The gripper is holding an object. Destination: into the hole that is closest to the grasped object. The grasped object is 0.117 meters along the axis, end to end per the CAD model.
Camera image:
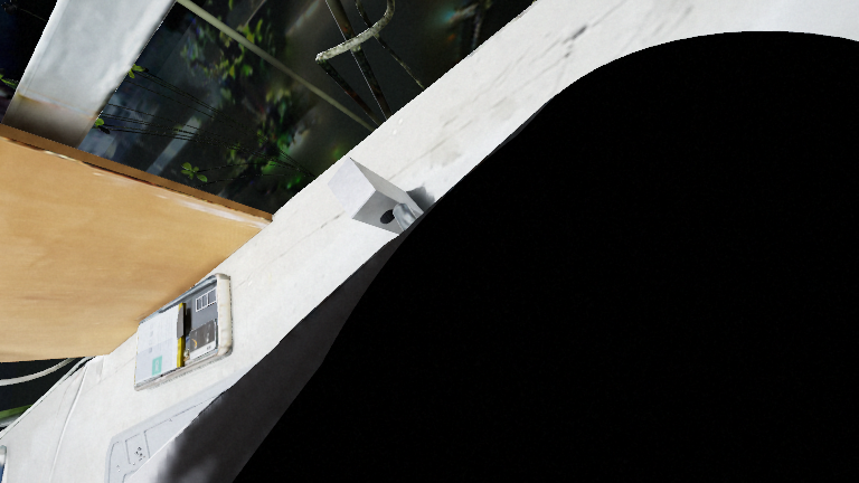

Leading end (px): (399, 207)
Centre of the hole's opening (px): (388, 216)
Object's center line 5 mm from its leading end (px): (403, 214)
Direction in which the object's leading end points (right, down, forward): [-0.46, -0.71, 0.54]
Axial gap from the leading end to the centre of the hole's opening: 5 mm
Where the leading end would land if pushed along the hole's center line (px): (394, 201)
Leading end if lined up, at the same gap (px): (393, 223)
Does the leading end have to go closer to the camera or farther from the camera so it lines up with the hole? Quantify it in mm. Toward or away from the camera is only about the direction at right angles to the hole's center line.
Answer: 8 mm farther
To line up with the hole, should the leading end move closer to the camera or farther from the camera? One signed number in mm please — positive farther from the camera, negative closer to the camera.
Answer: +8
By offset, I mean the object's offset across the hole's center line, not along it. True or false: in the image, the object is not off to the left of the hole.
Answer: True
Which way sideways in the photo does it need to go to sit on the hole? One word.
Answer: left
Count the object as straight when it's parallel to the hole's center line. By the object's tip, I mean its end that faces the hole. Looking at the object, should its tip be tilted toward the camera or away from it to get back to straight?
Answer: toward
